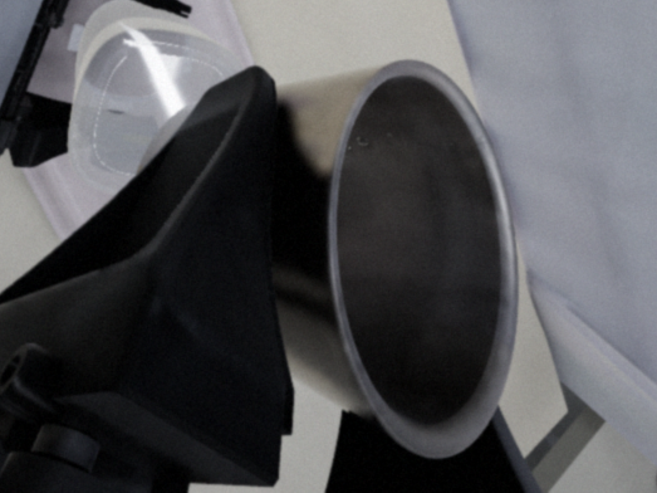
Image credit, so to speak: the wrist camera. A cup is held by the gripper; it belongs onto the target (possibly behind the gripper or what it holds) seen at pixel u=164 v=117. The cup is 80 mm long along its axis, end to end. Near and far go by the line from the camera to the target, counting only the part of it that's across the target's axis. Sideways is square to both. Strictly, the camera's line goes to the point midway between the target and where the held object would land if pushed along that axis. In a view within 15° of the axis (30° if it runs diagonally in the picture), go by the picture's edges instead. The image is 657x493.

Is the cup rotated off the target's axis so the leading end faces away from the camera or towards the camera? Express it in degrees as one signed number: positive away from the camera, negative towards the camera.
9
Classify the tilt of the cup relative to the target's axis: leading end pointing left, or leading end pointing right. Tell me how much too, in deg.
Left, 26°
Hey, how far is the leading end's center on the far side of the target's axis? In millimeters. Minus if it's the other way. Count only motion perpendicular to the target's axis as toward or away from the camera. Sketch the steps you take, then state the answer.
Leading end at (225, 196), target at (164, 117)
Gap along the axis ≈ 20.0 mm
Pushed straight on, it lands at (212, 171)
Its miss has a component of 70.1 px away from the camera
Scale that way ≈ 2.4 px/mm
Offset = 70.1 / 2.4 = 29.2 mm
So: 29.2
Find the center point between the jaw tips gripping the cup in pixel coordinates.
(326, 171)
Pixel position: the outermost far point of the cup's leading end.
(272, 275)
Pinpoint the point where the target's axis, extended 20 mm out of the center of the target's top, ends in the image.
(172, 136)
